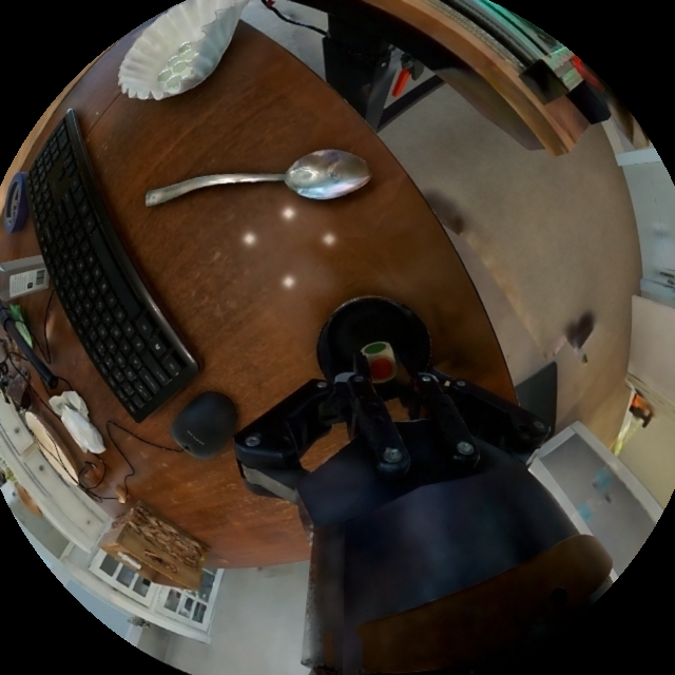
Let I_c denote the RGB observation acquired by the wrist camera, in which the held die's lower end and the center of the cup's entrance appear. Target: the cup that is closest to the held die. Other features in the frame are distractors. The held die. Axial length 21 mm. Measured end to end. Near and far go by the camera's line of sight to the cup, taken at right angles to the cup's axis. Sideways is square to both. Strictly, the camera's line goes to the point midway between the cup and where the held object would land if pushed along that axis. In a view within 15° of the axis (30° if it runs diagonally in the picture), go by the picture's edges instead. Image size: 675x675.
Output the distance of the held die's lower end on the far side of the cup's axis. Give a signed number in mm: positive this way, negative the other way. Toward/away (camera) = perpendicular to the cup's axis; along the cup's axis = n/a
0.4
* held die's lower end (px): (376, 355)
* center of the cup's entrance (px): (375, 354)
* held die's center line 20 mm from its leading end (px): (380, 368)
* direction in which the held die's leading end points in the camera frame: [0.01, -0.34, 0.94]
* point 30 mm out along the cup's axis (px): (382, 372)
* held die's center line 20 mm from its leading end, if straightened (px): (380, 367)
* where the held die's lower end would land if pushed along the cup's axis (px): (376, 354)
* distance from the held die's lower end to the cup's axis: 0.5 mm
